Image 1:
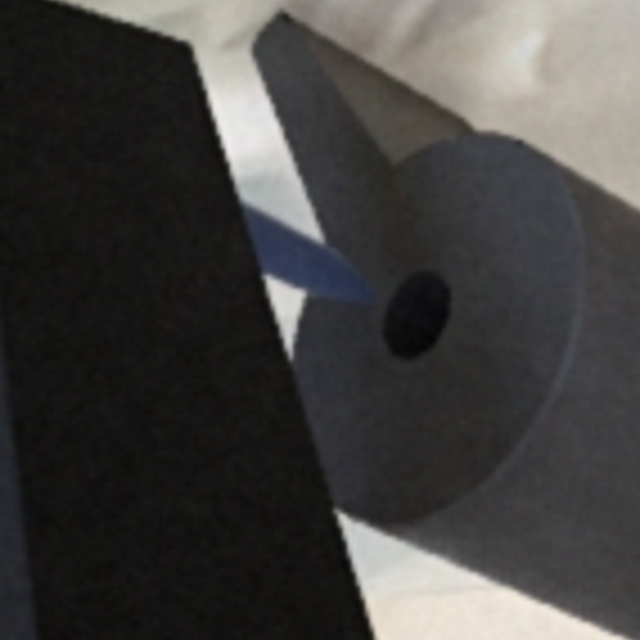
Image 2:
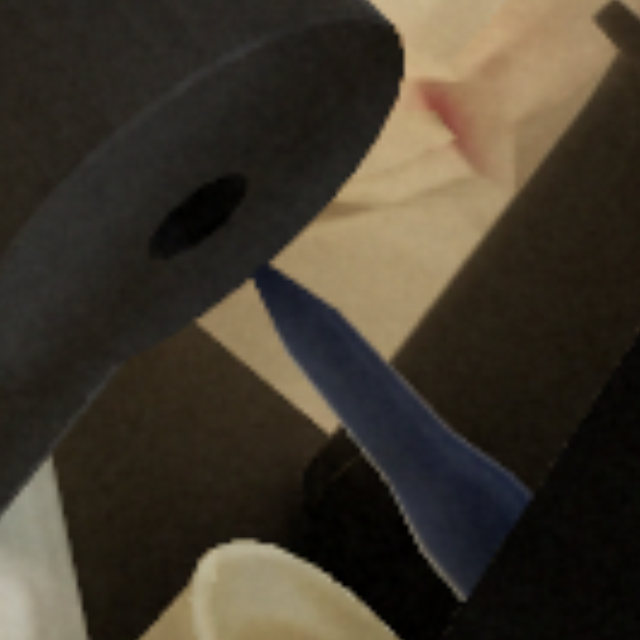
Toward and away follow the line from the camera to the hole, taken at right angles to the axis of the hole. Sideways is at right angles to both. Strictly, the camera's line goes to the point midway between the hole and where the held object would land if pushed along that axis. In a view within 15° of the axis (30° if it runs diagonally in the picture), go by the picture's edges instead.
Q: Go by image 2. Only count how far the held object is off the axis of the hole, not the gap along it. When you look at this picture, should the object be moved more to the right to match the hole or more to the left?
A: left

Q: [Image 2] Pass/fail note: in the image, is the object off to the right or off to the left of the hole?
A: Off to the right
